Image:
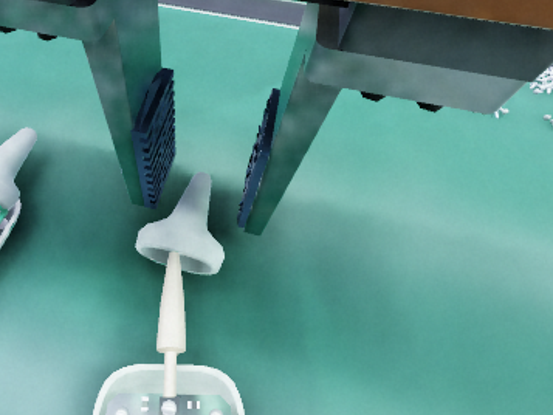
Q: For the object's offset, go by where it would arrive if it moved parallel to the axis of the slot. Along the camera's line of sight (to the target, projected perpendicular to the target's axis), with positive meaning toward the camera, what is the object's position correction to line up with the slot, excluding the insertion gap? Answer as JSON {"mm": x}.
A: {"mm": -7}
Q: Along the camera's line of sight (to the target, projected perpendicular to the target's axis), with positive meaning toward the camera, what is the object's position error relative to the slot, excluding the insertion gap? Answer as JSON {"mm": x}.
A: {"mm": 7}
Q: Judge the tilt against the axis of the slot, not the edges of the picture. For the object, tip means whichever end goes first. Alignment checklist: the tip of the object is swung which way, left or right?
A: left
